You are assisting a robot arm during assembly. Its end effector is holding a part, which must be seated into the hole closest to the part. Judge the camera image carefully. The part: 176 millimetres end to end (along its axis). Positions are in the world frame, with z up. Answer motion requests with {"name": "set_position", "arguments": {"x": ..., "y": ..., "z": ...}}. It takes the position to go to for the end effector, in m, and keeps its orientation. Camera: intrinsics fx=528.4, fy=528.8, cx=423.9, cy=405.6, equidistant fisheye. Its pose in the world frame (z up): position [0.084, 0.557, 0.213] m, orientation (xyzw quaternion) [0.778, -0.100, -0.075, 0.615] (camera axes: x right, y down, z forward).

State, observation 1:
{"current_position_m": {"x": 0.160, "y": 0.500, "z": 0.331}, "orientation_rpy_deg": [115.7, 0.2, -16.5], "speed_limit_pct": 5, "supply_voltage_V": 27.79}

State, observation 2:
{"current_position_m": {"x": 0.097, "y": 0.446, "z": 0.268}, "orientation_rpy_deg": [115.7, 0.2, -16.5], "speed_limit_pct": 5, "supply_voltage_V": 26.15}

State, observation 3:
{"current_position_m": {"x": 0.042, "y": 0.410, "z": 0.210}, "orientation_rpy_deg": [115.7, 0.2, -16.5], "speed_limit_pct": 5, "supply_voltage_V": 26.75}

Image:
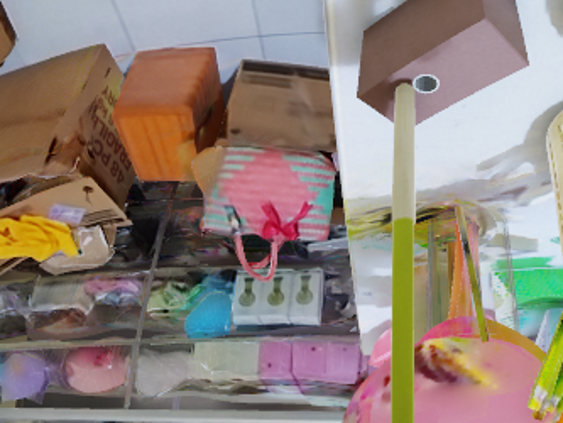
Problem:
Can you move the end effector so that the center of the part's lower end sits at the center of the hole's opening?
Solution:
{"name": "set_position", "arguments": {"x": 0.050, "y": 0.407, "z": 0.207}}
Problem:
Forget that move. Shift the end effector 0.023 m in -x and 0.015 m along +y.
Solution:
{"name": "set_position", "arguments": {"x": 0.019, "y": 0.425, "z": 0.210}}
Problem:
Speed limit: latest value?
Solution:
5%
